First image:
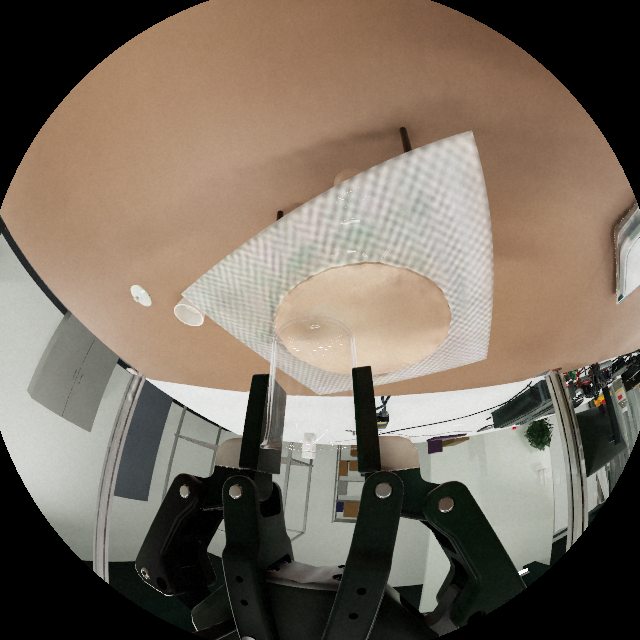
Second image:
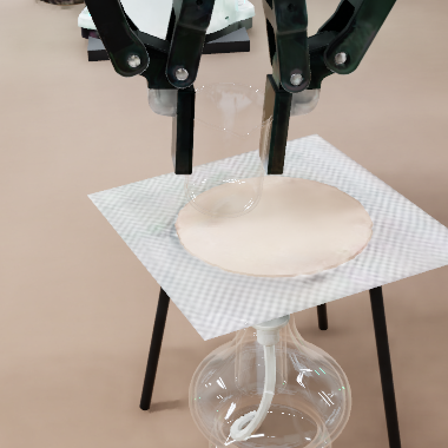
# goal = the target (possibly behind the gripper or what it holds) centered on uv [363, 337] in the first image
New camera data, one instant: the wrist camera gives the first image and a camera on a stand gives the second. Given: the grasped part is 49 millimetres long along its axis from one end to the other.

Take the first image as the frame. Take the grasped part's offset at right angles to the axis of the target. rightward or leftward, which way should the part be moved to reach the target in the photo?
rightward

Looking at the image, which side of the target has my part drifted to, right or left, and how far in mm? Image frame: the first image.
Left, 23 mm

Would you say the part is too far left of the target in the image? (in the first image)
Yes

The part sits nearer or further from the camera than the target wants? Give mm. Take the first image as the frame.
Nearer, 9 mm.

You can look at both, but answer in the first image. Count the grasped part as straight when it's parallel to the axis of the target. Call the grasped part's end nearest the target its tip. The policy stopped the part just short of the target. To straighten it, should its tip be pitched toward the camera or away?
Its tip should be pitched away from the camera.

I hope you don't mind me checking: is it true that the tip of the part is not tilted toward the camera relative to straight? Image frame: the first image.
No

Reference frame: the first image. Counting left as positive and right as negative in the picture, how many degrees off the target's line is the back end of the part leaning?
-5.2°

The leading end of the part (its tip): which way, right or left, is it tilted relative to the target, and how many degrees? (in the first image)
Left, 5.2°
